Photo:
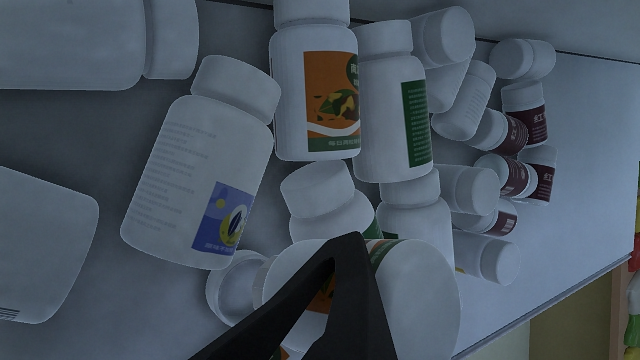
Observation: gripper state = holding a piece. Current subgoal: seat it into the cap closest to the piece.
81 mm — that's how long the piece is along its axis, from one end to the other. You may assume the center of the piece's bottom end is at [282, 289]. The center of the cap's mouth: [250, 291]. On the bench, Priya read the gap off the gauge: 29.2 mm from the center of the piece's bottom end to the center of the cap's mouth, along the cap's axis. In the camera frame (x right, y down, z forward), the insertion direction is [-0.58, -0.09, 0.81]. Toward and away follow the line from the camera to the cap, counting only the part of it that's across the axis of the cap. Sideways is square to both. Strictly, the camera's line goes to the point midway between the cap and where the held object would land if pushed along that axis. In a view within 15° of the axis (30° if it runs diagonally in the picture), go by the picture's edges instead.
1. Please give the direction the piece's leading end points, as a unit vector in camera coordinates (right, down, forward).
[-0.66, 0.11, 0.75]
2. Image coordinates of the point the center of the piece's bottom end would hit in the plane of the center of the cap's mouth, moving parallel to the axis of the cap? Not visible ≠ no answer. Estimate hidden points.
[255, 272]
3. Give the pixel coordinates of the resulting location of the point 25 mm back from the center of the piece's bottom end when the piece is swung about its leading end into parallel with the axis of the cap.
[311, 308]
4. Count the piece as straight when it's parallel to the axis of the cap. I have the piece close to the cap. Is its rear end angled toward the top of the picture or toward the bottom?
Top
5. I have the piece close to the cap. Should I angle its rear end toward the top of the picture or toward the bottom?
Bottom
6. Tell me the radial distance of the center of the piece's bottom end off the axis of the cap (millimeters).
10.4
